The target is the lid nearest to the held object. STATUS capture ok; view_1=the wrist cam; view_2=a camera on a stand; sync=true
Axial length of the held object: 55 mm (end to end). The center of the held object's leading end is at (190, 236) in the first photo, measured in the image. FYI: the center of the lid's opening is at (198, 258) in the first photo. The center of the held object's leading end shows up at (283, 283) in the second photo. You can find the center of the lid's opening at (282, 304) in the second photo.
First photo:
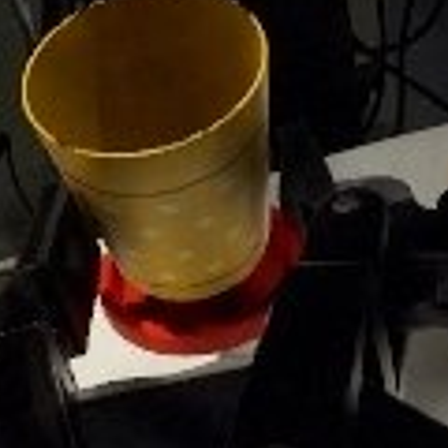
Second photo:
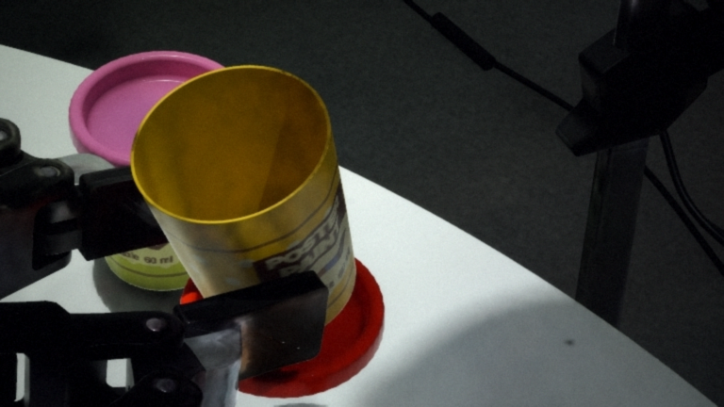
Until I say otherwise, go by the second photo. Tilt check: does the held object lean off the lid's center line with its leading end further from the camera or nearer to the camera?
Further
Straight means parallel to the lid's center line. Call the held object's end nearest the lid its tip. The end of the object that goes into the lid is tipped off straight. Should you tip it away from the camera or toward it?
toward
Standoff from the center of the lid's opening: 6.6 mm
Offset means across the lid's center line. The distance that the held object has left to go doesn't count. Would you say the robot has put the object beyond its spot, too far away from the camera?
Yes
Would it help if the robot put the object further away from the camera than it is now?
No
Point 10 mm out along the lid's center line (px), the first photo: (189, 226)
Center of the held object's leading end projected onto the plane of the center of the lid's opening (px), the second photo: (283, 302)
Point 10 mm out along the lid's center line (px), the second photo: (282, 276)
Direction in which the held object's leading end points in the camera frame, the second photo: [0.18, 0.61, 0.77]
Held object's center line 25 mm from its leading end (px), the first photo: (171, 168)
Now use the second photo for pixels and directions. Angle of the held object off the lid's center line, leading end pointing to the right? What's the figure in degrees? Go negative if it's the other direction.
12
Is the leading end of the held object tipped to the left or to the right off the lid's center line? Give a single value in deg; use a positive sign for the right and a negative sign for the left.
12
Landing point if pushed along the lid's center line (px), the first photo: (196, 257)
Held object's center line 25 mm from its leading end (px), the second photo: (260, 223)
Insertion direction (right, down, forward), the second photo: [-0.03, 0.73, 0.68]
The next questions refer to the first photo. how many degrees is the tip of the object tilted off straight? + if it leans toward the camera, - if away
-15°
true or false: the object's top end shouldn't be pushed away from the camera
false
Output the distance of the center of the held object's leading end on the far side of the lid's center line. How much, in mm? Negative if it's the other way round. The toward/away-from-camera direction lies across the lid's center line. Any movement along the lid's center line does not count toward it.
0.6
